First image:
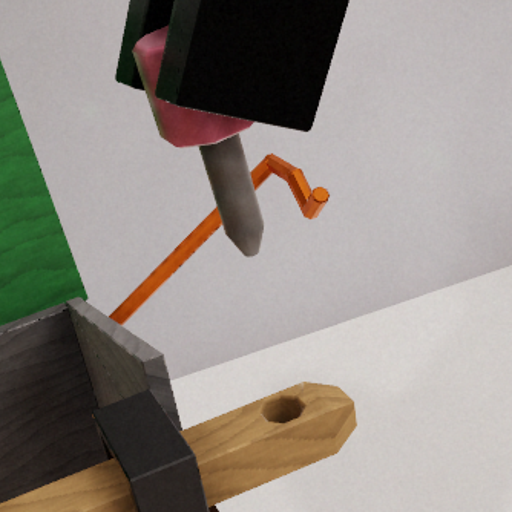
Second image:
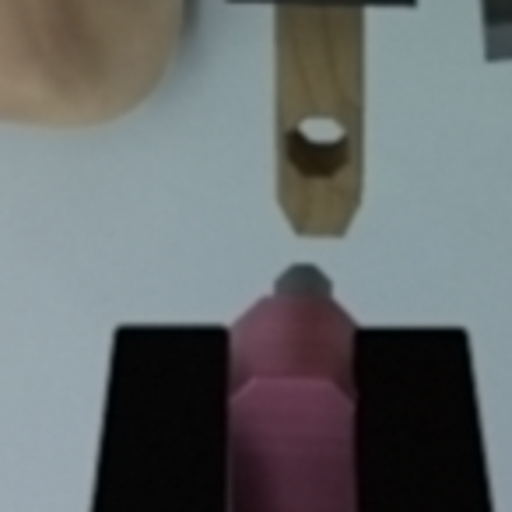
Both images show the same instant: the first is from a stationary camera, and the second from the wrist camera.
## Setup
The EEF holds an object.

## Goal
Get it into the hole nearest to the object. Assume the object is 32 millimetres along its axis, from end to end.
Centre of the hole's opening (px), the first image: (282, 408)
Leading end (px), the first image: (252, 254)
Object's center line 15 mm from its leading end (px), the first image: (223, 155)
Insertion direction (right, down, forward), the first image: [0.23, 0.82, 0.52]
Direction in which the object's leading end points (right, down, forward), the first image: [0.32, 0.81, 0.49]
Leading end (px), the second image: (304, 273)
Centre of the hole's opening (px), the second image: (318, 147)
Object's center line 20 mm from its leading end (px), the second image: (296, 382)
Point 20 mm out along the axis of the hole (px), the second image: (304, 238)
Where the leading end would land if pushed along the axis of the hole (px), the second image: (324, 145)
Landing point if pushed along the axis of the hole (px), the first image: (279, 407)
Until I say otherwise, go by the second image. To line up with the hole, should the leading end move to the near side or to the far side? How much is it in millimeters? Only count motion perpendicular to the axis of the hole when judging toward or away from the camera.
0 mm
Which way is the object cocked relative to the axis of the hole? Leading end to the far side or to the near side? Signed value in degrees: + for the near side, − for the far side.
-5
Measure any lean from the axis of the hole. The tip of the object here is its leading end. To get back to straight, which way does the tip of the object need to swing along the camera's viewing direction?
Toward the camera
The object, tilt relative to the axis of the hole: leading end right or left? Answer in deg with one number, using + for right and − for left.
-2
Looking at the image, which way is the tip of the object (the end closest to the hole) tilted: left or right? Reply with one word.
left
